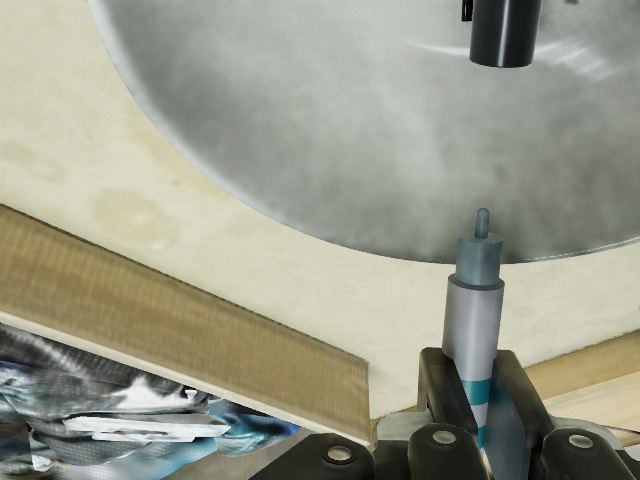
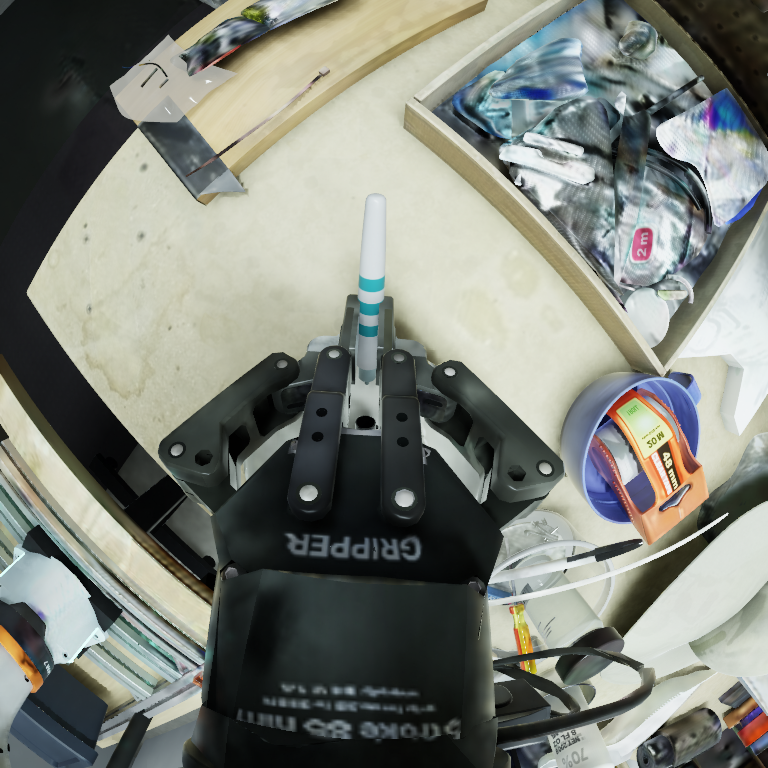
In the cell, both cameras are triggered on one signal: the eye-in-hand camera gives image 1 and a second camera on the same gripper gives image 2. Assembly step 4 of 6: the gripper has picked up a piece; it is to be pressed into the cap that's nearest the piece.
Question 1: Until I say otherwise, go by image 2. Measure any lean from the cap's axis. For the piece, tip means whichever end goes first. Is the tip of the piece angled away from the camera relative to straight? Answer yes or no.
yes
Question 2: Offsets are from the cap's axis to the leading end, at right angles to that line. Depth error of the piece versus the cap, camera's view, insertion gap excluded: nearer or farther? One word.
nearer
